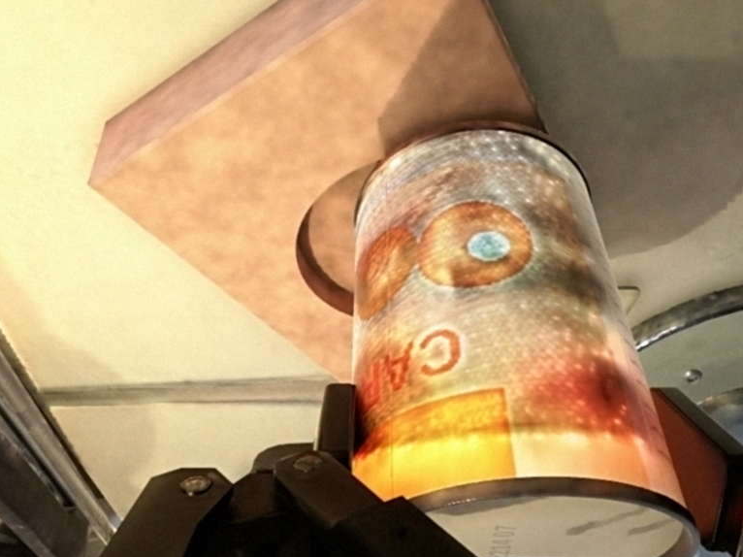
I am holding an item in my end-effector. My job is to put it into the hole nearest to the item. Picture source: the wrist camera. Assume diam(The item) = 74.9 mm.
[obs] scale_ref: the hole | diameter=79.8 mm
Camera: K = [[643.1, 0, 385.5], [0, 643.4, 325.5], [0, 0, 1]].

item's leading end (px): (470, 221)
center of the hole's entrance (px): (412, 250)
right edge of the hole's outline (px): (528, 223)
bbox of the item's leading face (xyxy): [354, 120, 588, 297]
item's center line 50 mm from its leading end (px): (486, 346)
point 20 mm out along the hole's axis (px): (420, 293)
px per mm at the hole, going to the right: 2.9
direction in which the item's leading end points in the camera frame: [-0.01, -0.78, 0.62]
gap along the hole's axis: 5 mm
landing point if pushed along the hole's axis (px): (467, 211)
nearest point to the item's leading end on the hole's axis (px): (414, 260)
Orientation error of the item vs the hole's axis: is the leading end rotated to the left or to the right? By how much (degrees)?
right, 5 deg
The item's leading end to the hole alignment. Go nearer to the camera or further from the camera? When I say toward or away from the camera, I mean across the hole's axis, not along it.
further
